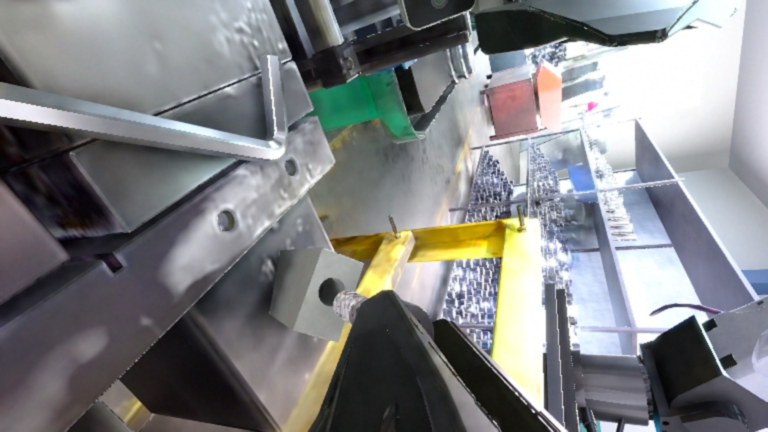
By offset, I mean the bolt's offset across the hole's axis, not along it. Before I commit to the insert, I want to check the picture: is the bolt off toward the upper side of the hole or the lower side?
It's off toward the lower side in the picture.
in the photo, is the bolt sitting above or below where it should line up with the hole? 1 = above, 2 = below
2
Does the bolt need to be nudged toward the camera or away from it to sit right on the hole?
Toward it
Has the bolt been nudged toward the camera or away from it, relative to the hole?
Away from it
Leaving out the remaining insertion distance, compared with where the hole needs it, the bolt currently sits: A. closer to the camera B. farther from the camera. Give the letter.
B
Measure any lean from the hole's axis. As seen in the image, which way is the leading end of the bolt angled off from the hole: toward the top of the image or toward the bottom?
top
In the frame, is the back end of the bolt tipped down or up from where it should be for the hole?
down
